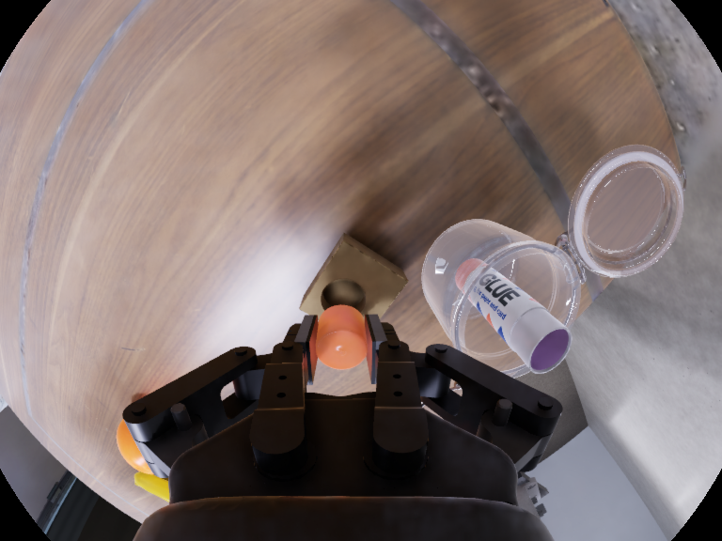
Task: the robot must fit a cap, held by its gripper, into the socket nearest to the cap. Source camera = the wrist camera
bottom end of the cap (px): (341, 325)
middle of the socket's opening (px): (343, 300)
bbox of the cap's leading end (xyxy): [318, 304, 364, 344]
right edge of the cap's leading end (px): (365, 325)
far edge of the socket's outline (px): (342, 319)
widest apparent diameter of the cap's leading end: 47 px
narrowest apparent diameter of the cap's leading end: 39 px
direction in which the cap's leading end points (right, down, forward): [-0.06, -0.35, 0.93]
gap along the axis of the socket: 17.7 mm
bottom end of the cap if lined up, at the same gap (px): (342, 313)
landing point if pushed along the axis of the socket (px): (342, 311)
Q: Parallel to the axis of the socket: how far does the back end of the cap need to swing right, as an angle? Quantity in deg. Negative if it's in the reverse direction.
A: -0.8
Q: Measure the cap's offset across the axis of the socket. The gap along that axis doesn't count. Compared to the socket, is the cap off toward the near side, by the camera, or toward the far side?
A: Toward the far side, 8.0 mm.
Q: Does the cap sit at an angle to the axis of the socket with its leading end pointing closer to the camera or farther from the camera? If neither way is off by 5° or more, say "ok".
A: ok
